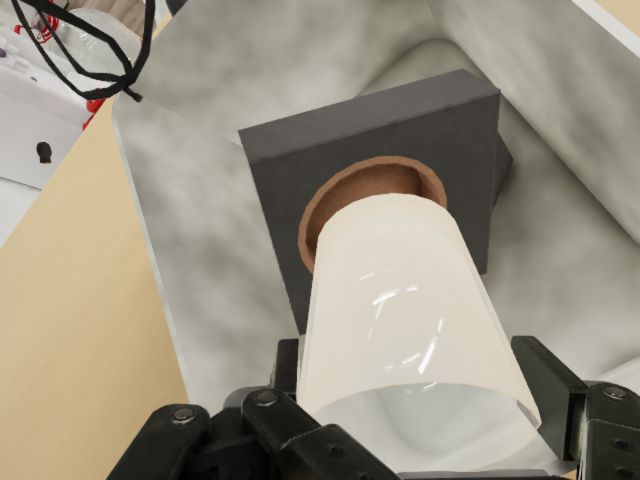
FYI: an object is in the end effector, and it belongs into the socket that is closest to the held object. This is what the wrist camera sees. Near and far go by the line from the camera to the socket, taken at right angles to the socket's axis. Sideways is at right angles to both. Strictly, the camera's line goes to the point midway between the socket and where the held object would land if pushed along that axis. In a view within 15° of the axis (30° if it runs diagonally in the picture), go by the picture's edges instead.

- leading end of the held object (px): (387, 247)
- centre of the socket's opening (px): (374, 228)
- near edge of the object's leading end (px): (356, 200)
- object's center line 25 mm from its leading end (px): (393, 294)
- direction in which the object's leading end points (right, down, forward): [0.00, -0.71, 0.70]
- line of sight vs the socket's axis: 40.9°
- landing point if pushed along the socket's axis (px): (374, 228)
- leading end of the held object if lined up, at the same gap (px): (387, 247)
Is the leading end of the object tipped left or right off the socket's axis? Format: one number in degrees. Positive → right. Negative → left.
18.2
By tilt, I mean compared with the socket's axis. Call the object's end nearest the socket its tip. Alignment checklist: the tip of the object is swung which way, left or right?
right
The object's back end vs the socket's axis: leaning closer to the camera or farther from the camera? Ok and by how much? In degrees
0.5° farther
